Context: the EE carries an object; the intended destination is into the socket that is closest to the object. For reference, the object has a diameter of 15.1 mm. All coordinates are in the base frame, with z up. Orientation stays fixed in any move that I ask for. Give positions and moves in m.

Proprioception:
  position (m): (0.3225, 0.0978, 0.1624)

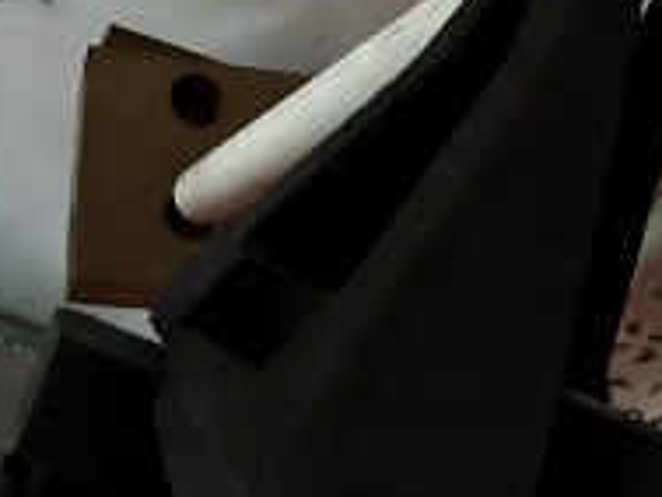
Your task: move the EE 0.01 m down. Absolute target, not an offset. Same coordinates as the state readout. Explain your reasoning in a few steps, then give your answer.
Now at (0.3225, 0.0978, 0.1624)
Move by (0.0000, 0.0000, -0.0100)
x: 0.3225 + 0.0000 = 0.3225
y: 0.0978 + 0.0000 = 0.0978
z: 0.1624 - 0.0100 = 0.1524
=> (0.3225, 0.0978, 0.1524)
